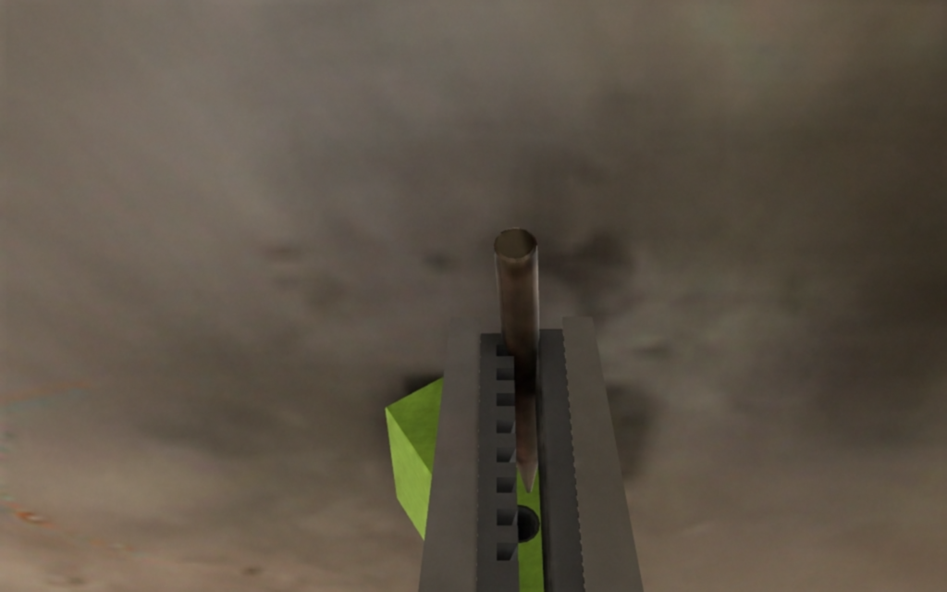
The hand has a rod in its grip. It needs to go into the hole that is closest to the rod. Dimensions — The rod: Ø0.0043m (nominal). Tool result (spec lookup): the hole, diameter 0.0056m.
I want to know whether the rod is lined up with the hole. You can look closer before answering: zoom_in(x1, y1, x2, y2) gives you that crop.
zoom_in(350, 332, 610, 592)
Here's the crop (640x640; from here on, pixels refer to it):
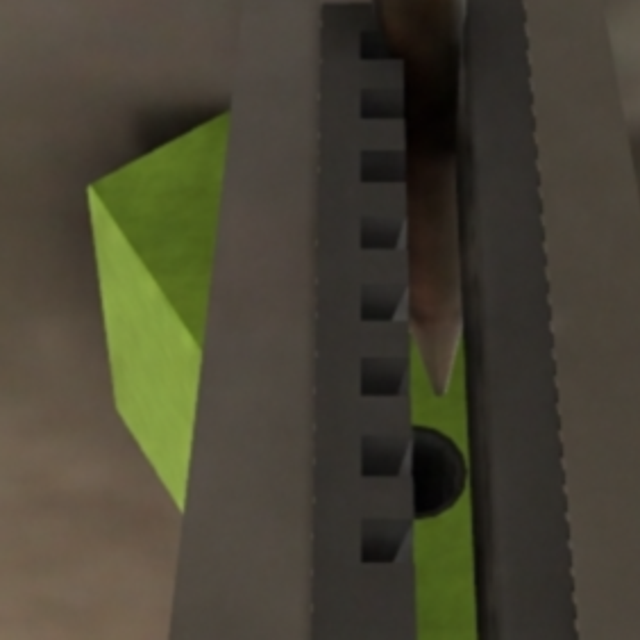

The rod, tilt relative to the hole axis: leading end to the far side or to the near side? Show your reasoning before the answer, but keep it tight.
If it were straight, the rod would be seen about 29° from end-on
It's seen about 22° from end-on
Its tail end leans 29 - 22 = 7° to the near side, so its leading end points to the far side
So: far side

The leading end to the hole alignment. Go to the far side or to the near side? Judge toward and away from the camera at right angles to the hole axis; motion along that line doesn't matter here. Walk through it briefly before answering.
Leading end at [439, 391], hole at [415, 471]
Gap along the axis ≈ 3.9 mm
Pushed straight in, it lands at [437, 420]
Its miss has a component of 52.3 px to the far side
Scale that way ≈ 14.21 px/mm
Offset = 52.3 / 14.21 = 3.7 mm
So: near side

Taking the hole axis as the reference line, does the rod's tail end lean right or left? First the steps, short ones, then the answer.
Leading end at [439, 391]
30 mm back along its center line: [428, 173]
If it were straight, that would be at [460, 115]
The difference has a component of 28.0 px left
At about 18.78 px/mm, that's 28.0 / 18.78 = 1.5 mm
Its tail end leans asin(1.5 / 30) = 3° that way, so its leading end points right
So: left

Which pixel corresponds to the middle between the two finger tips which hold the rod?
[420, 72]

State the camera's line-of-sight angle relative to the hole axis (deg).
27

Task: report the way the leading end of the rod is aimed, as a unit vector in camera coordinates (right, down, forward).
[0.07, 0.54, 0.84]
